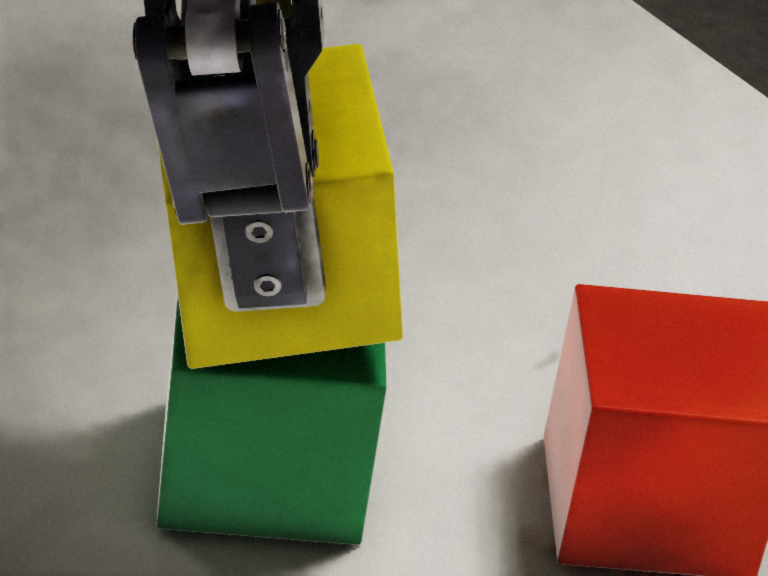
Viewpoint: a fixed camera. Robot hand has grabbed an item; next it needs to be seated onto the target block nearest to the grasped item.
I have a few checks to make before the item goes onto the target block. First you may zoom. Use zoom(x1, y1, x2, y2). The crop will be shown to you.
zoom(70, 60, 490, 480)
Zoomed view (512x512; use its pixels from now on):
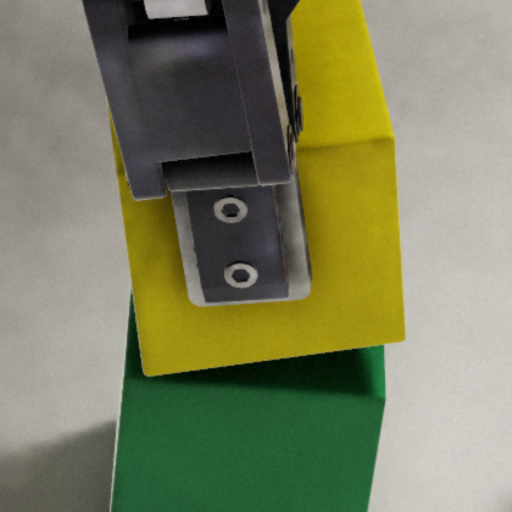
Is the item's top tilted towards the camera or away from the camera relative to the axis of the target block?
towards
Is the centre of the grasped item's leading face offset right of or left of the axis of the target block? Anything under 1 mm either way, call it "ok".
ok
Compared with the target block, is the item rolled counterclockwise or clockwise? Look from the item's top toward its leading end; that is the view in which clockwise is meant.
counterclockwise
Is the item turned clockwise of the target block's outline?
No.
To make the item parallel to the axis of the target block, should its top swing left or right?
right
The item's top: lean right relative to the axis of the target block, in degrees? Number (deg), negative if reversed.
-10
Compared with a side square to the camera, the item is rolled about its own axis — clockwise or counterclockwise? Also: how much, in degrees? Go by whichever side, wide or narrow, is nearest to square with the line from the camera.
3° counterclockwise
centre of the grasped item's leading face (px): (260, 276)
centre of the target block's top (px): (257, 308)
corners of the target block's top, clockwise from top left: (135, 222), (382, 245), (387, 399), (122, 376)
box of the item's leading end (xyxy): [121, 180, 407, 379]
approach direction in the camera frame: [-0.13, 0.80, 0.58]
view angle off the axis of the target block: 53°
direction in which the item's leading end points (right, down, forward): [0.05, 0.75, 0.65]
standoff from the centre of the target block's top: 7.5 mm
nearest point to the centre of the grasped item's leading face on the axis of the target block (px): (261, 277)
